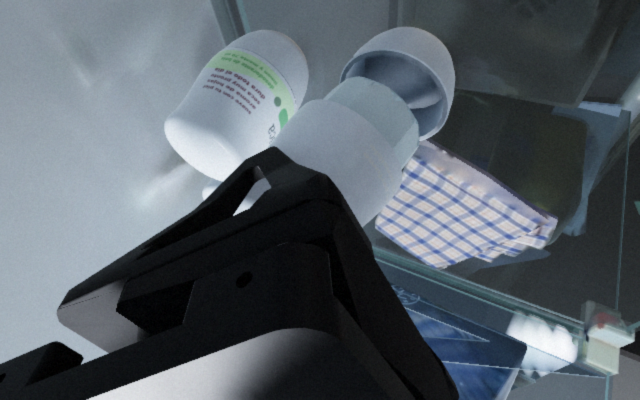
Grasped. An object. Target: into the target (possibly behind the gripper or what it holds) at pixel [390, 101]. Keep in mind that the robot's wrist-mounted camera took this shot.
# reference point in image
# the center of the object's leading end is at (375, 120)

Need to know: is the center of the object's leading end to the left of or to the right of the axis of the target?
Left
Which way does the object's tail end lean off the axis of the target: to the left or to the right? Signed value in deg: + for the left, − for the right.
+11
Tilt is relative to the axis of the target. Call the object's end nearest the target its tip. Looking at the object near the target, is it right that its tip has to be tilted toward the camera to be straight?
No
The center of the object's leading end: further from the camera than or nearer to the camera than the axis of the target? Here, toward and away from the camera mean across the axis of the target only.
Further
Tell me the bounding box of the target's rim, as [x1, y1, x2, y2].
[344, 54, 443, 139]
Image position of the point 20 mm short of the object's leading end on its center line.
(349, 149)
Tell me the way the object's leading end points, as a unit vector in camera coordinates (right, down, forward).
[0.62, -0.71, 0.34]
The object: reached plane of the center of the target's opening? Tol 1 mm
No
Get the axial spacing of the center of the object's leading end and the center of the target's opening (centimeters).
1.3 cm
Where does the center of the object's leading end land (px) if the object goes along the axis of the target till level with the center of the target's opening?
(385, 101)
